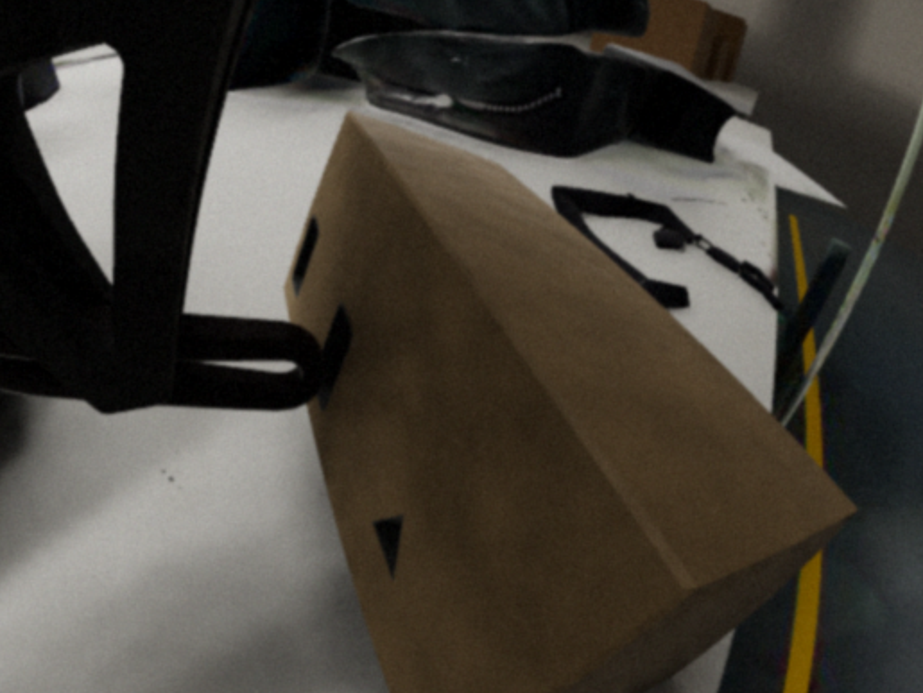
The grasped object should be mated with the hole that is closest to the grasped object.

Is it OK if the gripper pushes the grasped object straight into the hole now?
Not yet. Swing the grasped object's tail end 4° toward the top of the picture and 8° to the near side, pivoting on its leading end. Shift the grasped object 2.4 mm toward the top of the picture and 1.6 mm to the far side. Then guide it straight in.
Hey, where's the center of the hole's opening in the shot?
(331, 357)
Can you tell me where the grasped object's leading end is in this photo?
(323, 369)
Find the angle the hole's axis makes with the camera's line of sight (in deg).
71
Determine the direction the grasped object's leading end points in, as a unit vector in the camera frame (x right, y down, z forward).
[0.90, 0.07, 0.43]
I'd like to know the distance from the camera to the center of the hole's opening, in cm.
10.4 cm
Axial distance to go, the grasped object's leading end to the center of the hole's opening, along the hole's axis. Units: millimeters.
1.9 mm
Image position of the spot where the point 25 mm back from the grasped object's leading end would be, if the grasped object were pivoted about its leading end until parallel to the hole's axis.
(192, 351)
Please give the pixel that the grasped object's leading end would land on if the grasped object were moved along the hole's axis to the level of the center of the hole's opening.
(332, 370)
